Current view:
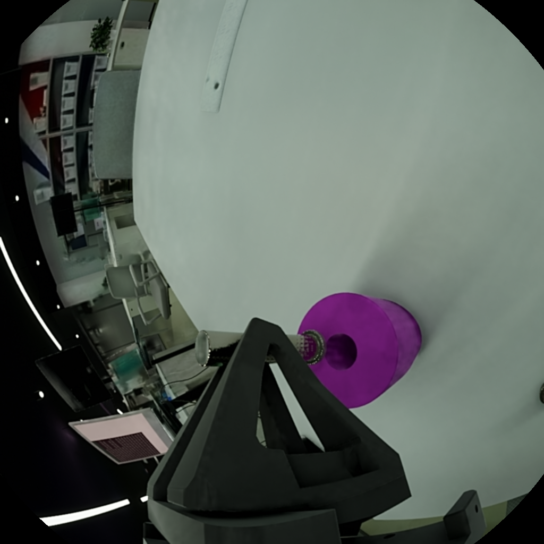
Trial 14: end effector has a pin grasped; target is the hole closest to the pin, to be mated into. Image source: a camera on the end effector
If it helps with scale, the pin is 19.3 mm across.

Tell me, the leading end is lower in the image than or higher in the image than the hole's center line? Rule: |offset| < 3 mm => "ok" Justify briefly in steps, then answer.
Leading end at [312, 347], hole at [340, 352]
Gap along the axis ≈ 17.6 mm
Pushed straight in, it lands at [329, 344]
Its miss has a component of 8.8 px up in the image
Scale that way ≈ 1.64 px/mm
Offset = 8.8 / 1.64 = 5.4 mm
So: Higher

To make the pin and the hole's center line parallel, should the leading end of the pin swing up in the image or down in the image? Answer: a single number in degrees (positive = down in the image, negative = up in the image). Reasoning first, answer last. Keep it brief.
Leading end at [312, 347]
50 mm back along its center line: [234, 349]
If it were straight, that would be at [238, 354]
The difference has a component of 5.7 px up in the image
At about 2.43 px/mm, that's 5.7 / 2.43 = 2.3 mm
Its rear end leans asin(2.3 / 50) = 3° that way, so its leading end points down in the image
So: -3

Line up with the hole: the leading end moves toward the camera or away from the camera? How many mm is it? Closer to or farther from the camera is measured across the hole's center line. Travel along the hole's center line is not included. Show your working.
Leading end at [312, 347], hole at [340, 352]
Gap along the axis ≈ 17.6 mm
Pushed straight in, it lands at [329, 344]
Its miss has a component of 9.1 px away from the camera
Scale that way ≈ 1.42 px/mm
Offset = 9.1 / 1.42 = 6.4 mm
So: 6.4 mm toward

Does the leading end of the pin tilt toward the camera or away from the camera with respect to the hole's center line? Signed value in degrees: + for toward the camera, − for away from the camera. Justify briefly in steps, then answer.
If it were straight, the pin would be seen about 36° from end-on
It's seen about 40° from end-on
Its rear end leans 40 - 36 = 4° away from the camera, so its leading end points toward the camera
So: +4
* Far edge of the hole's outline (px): [324, 354]
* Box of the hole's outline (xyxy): [324, 333, 357, 370]
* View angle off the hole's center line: 30 degrees
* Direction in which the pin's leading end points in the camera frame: [0.76, 0.19, 0.62]
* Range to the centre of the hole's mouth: 14.2 cm
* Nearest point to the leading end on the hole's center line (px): [323, 355]
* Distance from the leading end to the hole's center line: 8.3 mm
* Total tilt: 4 degrees
